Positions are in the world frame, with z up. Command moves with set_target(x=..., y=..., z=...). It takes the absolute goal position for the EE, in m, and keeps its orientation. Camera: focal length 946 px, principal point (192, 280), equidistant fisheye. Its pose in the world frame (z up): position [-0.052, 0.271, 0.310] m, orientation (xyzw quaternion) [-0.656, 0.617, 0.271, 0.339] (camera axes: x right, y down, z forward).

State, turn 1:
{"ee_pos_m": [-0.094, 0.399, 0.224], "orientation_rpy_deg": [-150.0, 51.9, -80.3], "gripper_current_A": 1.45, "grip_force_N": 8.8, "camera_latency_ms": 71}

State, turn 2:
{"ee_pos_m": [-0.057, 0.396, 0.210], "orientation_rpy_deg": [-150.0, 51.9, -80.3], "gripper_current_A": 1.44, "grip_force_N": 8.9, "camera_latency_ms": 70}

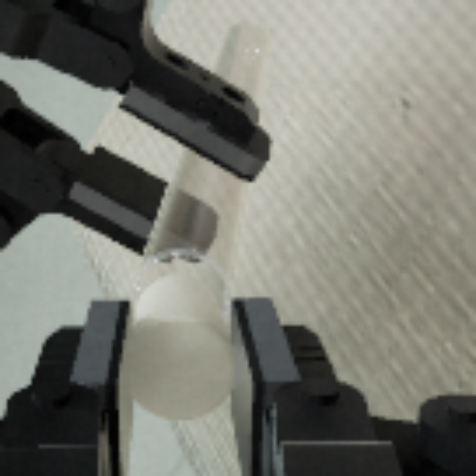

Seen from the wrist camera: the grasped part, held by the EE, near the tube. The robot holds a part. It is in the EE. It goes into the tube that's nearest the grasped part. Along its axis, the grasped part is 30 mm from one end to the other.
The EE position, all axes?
[-0.057, 0.396, 0.210]
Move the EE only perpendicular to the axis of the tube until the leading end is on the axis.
set_target(x=-0.056, y=0.395, z=0.210)
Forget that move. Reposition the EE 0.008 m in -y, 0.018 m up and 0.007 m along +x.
set_target(x=-0.050, y=0.388, z=0.228)
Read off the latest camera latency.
70 ms
